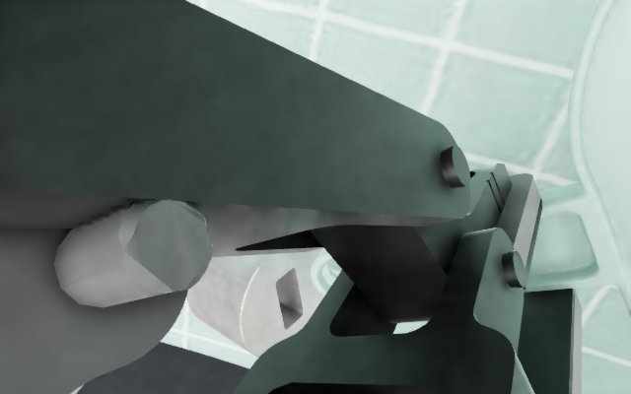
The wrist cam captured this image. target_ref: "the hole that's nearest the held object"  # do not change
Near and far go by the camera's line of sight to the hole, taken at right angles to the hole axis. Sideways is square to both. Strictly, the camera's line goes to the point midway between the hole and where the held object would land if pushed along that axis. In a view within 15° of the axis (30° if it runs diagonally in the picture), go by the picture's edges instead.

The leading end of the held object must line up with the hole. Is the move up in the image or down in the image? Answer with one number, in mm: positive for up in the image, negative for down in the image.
-10.5

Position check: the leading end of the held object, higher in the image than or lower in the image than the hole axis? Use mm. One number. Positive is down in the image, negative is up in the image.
-10.5

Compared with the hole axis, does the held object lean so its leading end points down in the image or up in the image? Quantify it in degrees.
23.5 deg down

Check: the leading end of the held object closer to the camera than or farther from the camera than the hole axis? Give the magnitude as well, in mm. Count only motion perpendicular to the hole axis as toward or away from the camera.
7.0 mm closer

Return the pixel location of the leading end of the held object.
(317, 277)

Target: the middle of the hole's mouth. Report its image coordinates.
(290, 299)

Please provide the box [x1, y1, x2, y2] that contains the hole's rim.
[274, 266, 303, 331]

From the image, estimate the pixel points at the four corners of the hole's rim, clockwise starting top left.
(274, 281), (295, 266), (303, 314), (285, 331)

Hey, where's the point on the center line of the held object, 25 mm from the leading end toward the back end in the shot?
(382, 266)

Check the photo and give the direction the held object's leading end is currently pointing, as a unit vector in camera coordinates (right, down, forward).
[-0.75, 0.24, 0.61]

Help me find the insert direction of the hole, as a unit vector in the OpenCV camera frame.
[-0.75, -0.20, 0.63]

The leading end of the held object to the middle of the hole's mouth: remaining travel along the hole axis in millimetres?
12.1 mm

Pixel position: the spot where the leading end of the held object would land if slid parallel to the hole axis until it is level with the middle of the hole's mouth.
(291, 265)
